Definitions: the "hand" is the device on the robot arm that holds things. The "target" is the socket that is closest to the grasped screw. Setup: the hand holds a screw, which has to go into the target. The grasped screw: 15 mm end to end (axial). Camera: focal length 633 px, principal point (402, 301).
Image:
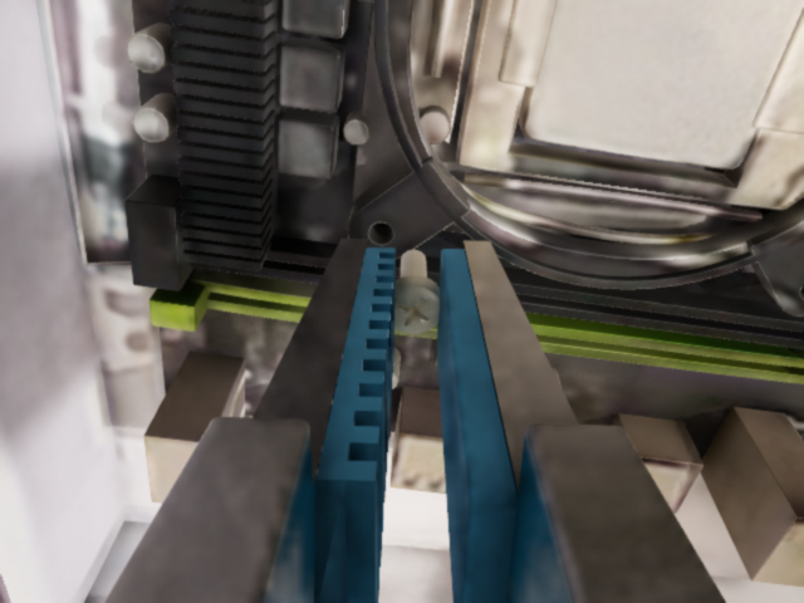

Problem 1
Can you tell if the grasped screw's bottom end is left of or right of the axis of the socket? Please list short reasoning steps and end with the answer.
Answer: Leading end at (413, 259), socket at (381, 233)
Gap along the axis ≈ 13.2 mm
Pushed straight in, it lands at (414, 222)
Its miss has a component of 32.7 px right
Scale that way ≈ 5.73 px/mm
Offset = 32.7 / 5.73 = 5.7 mm
=> Right
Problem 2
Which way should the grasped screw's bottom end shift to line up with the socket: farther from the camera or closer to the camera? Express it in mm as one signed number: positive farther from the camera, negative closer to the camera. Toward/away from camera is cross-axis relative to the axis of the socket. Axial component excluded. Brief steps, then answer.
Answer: Leading end at (413, 259), socket at (381, 233)
Gap along the axis ≈ 13.2 mm
Pushed straight in, it lands at (414, 222)
Its miss has a component of 14.1 px closer to the camera
Scale that way ≈ 5.17 px/mm
Offset = 14.1 / 5.17 = 2.7 mm
=> 2.7
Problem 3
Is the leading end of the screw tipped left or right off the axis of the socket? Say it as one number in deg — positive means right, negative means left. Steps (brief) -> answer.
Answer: Leading end at (413, 259)
10 mm back along its center line: (413, 292)
If it were straight, that would be at (412, 293)
The difference has a component of 1.3 px right
At about 7.01 px/mm, that's 1.3 / 7.01 = 0.2 mm
Its rear end leans asin(0.2 / 10) = 1° that way, so its leading end points left
=> -1
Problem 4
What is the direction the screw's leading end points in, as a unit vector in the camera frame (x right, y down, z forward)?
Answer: [0.01, -0.53, 0.85]
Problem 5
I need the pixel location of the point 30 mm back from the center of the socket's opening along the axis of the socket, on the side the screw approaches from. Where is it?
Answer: (367, 333)
